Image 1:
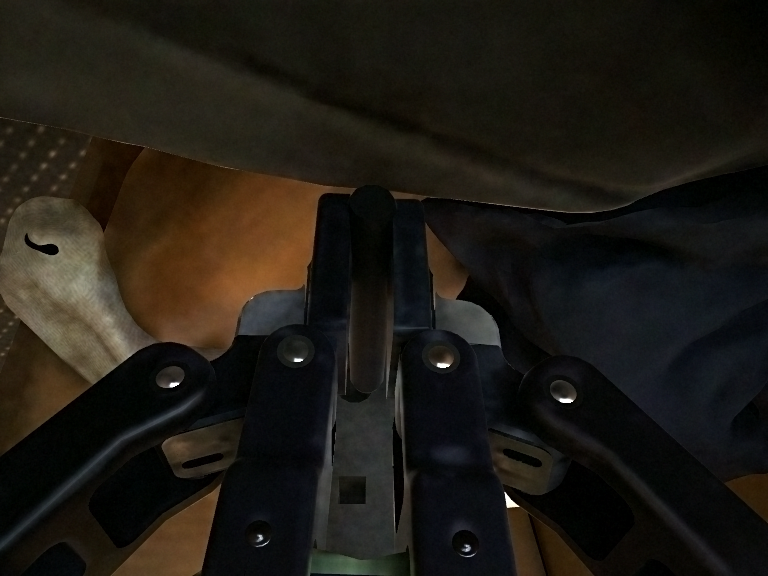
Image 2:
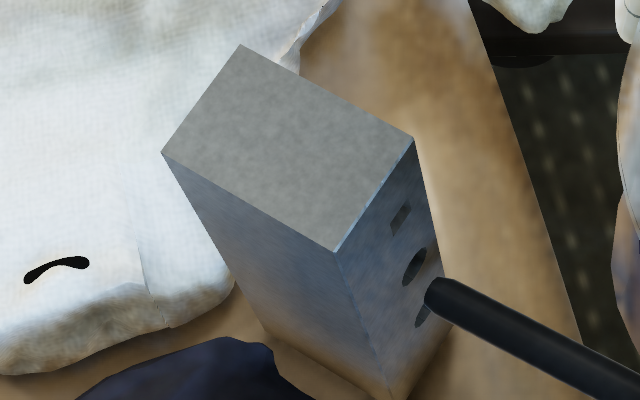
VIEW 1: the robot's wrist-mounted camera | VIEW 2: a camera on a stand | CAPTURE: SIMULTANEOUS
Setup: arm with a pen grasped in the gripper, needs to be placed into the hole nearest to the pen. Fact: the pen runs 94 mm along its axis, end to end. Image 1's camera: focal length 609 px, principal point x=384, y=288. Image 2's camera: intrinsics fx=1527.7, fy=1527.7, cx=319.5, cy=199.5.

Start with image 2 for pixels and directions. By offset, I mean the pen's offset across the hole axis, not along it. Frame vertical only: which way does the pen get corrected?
Toward the top

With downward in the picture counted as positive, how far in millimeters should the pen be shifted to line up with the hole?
-3.2 mm

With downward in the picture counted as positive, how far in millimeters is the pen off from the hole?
+3.2 mm

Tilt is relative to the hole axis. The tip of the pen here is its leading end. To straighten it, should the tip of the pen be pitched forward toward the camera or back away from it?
The tip should be pitched forward toward the camera.

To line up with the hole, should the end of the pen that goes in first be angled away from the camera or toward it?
toward

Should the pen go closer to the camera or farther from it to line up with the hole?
Farther

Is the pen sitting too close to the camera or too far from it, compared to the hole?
Too close

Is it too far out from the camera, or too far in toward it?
Too far in toward the camera, 3.6 mm.

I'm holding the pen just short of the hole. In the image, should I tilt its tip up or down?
Up

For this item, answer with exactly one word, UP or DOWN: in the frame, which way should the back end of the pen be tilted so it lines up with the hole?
DOWN

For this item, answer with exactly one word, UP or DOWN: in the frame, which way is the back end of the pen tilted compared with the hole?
UP
